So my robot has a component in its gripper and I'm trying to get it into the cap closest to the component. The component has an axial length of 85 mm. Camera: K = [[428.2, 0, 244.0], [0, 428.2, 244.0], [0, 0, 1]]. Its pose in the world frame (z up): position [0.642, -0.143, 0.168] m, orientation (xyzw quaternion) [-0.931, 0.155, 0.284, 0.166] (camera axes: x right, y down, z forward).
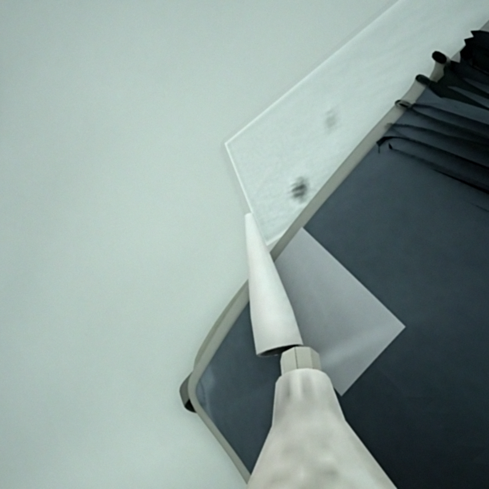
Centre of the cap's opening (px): (279, 350)
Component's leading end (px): (299, 357)
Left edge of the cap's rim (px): (259, 355)
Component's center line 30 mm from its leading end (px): (313, 459)
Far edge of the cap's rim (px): (280, 353)
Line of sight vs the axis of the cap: 81 degrees
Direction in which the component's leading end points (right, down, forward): [-0.02, -0.65, 0.76]
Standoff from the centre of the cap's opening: 4 mm
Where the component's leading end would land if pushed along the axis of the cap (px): (295, 343)
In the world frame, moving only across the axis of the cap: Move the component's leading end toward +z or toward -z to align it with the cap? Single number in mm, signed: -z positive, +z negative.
+4
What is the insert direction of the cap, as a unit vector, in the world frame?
[0.00, 1.00, 0.00]
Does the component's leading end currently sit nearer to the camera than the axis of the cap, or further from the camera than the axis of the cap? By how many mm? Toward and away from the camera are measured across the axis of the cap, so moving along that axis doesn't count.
Nearer, 8 mm
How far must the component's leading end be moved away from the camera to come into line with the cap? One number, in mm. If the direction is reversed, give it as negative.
+8
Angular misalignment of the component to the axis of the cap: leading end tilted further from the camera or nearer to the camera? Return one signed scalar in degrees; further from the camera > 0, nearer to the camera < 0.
+26
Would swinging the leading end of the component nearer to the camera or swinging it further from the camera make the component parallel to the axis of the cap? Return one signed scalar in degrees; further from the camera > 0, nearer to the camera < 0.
-26
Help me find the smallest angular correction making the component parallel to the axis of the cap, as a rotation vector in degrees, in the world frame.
[26, 0, -7]
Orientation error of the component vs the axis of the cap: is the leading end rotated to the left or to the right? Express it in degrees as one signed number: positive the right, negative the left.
+6
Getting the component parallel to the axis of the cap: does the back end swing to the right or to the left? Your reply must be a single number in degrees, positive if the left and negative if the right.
-6
